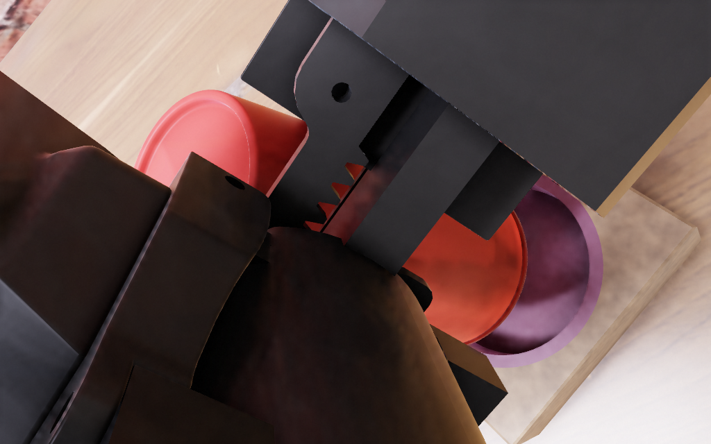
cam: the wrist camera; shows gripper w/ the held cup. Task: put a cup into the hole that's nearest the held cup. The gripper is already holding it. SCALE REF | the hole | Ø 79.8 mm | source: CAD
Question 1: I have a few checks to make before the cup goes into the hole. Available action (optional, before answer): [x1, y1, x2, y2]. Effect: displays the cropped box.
[200, 34, 610, 444]
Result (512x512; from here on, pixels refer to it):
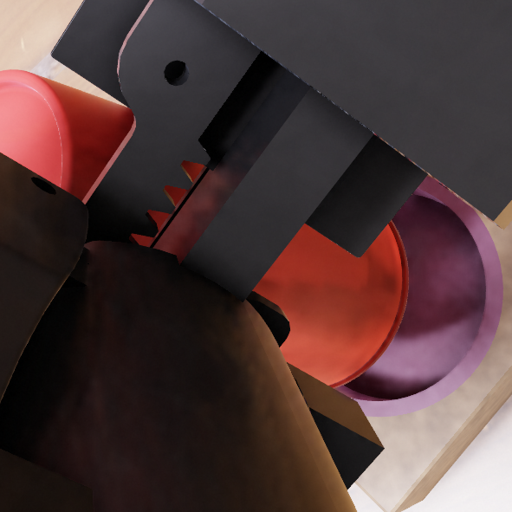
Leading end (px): [305, 283]
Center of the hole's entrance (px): [369, 288]
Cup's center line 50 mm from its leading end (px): [224, 260]
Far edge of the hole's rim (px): [274, 264]
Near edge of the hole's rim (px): [482, 317]
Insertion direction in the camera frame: [0.54, 0.16, 0.83]
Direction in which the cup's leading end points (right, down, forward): [0.59, 0.19, 0.78]
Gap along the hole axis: 24 mm
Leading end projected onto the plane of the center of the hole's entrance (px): [331, 289]
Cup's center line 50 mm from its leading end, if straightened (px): [234, 266]
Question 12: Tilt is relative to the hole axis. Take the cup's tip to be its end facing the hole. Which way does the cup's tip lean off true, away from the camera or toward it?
Toward
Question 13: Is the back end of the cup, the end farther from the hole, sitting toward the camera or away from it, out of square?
Away from it
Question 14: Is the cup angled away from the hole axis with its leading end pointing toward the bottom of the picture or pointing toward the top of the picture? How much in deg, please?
Down, 1°
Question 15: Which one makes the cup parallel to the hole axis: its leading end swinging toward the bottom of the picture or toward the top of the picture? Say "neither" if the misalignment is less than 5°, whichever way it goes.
neither
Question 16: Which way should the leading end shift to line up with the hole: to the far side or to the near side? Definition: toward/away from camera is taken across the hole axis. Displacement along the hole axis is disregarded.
Near side
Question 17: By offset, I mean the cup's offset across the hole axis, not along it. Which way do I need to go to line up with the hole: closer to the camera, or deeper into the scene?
Closer to the camera.
